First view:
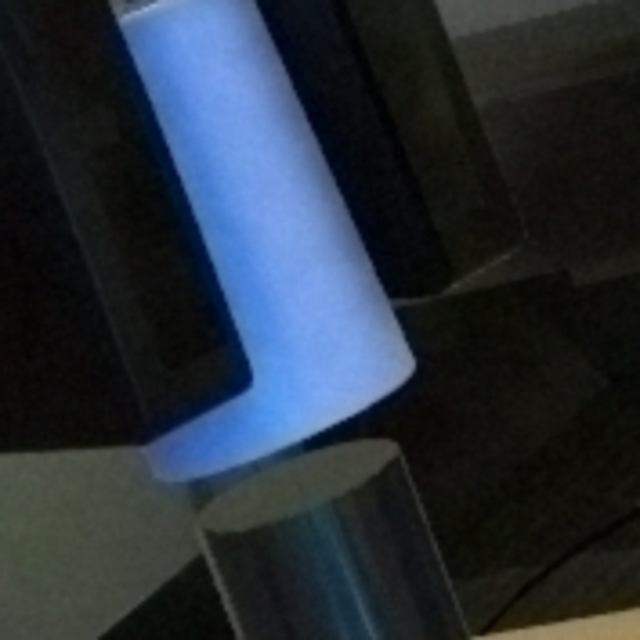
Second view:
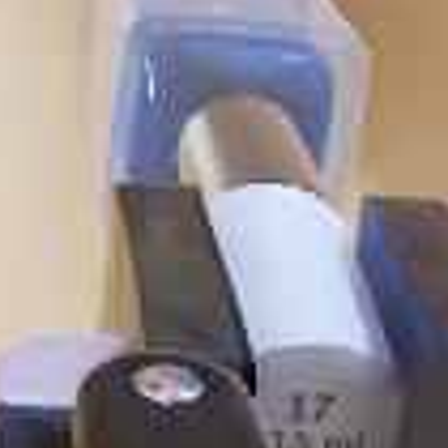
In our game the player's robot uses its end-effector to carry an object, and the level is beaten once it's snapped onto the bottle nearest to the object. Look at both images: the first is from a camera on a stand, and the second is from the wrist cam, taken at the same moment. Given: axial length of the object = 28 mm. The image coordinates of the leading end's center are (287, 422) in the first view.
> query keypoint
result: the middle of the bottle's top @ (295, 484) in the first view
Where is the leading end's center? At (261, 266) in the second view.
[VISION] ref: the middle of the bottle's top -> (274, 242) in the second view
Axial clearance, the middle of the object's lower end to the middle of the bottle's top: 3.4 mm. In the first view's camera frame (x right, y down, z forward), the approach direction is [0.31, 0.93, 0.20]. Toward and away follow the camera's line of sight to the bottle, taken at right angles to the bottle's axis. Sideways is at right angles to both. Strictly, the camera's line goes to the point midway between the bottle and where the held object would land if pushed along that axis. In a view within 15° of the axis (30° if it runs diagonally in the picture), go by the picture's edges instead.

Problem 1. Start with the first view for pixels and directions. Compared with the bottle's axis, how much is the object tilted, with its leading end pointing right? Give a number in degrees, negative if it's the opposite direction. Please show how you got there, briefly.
Leading end at (287, 422)
10 mm back along its center line: (223, 275)
If it were straight, that would be at (230, 274)
The difference has a component of 7.1 px left
At about 16.69 px/mm, that's 7.1 / 16.69 = 0.4 mm
Its rear end leans asin(0.4 / 10) = 2° that way, so its leading end points right
Answer: 2

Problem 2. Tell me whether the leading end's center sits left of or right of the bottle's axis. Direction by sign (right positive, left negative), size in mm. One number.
0.9

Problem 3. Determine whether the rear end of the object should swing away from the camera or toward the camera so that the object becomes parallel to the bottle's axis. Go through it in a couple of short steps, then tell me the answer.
If it were straight, the object would be seen about 76° from end-on
It's seen about 81° from end-on
Its rear end leans 81 - 76 = 5° away from the camera, so its leading end points toward the camera
Answer: toward

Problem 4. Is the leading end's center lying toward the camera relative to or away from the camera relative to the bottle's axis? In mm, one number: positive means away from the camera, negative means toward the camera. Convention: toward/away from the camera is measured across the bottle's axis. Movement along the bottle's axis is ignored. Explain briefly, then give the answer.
The first view: leading end at (287, 422), bottle at (295, 484)
The second view: leading end at (261, 266), bottle at (274, 242)
Let g be the gap along the axis, d the offset away from the first view's camera, and s the offset to the right in the first view
s ≈ 0.9 mm
In the first view it looks 3.8 mm out along the axis: 0.97 g + 0.25 d = 3.8
In the second view it looks -1.9 mm across the axis (right is positive): -0.84 d - 0.54 s = -1.9
Solving: g = 3.5 mm, d = 1.7 mm
Answer: 1.7
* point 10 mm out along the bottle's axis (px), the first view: (238, 336)
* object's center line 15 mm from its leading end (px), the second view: (284, 348)
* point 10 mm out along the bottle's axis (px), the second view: (291, 285)
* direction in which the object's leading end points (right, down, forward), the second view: [0.04, -0.42, 0.91]
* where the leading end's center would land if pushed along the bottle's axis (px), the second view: (255, 251)
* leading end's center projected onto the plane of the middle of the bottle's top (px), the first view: (306, 472)
